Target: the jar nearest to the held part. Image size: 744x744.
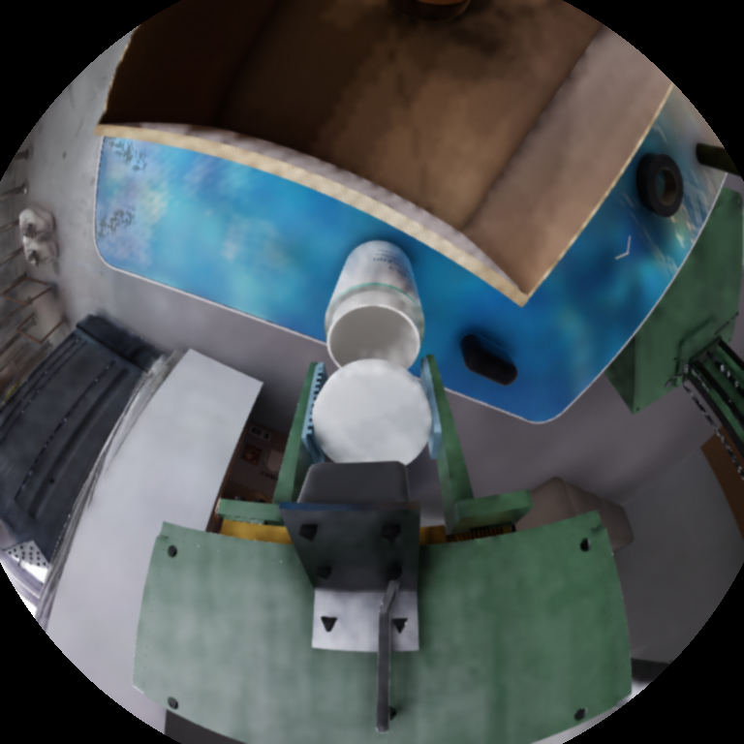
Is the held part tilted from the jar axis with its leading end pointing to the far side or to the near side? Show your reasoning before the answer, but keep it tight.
Leading end at (372, 411)
10 mm back along its center line: (371, 420)
If it were straight, that would be at (372, 428)
The difference has a component of 6.1 px to the near side
At about 1.48 px/mm, that's 6.1 / 1.48 = 4.1 mm
Its tail end leans asin(4.1 / 10) = 24° that way, so its leading end points to the far side
So: far side
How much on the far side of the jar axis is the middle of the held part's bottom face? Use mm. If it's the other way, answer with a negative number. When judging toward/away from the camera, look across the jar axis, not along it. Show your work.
Leading end at (372, 411), jar at (373, 345)
Gap along the axis ≈ 18.6 mm
Pushed straight on, it lands at (374, 384)
Its miss has a component of 38.8 px to the far side
Scale that way ≈ 1.63 px/mm
Offset = 38.8 / 1.63 = 23.8 mm
So: 23.8
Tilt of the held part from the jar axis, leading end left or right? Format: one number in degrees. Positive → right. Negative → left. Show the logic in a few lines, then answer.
Leading end at (372, 411)
10 mm back along its center line: (371, 420)
If it were straight, that would be at (372, 428)
The difference has a component of 0.6 px left
At about 2.31 px/mm, that's 0.6 / 2.31 = 0.3 mm
Its tail end leans asin(0.3 / 10) = 2° that way, so its leading end points right
So: 2
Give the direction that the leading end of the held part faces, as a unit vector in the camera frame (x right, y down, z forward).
[0.04, -0.26, 0.96]
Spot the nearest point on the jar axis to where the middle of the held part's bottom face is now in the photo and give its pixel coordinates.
(371, 371)
